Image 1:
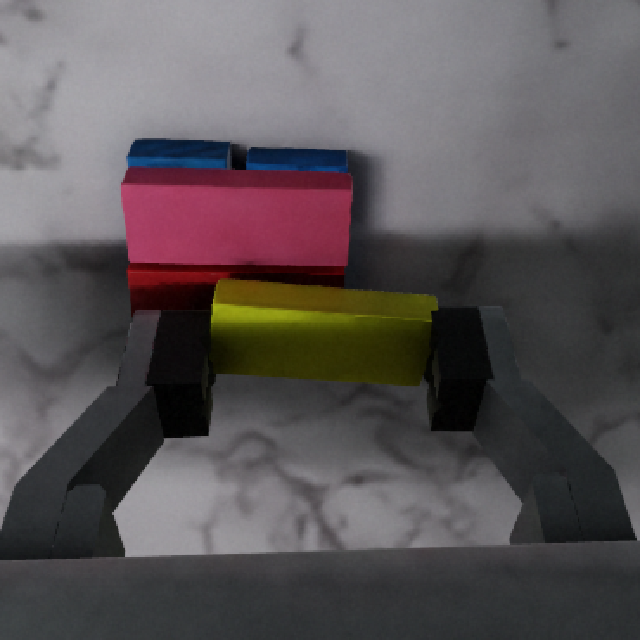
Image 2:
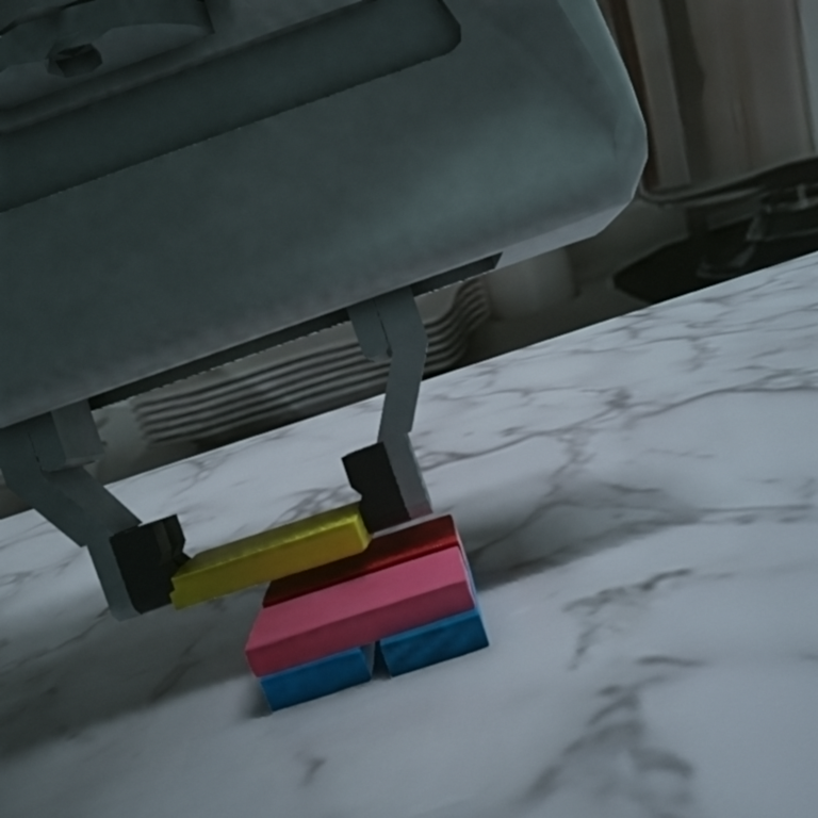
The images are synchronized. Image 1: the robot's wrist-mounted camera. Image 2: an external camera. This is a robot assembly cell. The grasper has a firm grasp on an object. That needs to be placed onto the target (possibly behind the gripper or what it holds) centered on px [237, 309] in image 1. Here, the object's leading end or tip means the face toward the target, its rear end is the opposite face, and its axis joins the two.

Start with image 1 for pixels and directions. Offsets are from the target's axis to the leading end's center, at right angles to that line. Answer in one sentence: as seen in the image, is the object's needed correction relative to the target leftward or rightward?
Its needed correction is leftward.

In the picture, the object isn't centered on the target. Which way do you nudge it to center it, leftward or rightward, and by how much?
Leftward, 17.1 mm

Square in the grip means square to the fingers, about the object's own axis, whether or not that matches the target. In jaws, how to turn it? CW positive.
-7°

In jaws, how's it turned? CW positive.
+7°

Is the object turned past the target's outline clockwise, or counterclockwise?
clockwise

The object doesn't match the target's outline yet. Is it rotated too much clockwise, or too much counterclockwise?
It's rotated too much clockwise.

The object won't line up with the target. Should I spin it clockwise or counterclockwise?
Spin it 6° counterclockwise.

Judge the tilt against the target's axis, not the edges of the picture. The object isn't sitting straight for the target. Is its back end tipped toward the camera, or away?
Away

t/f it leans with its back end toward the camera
false
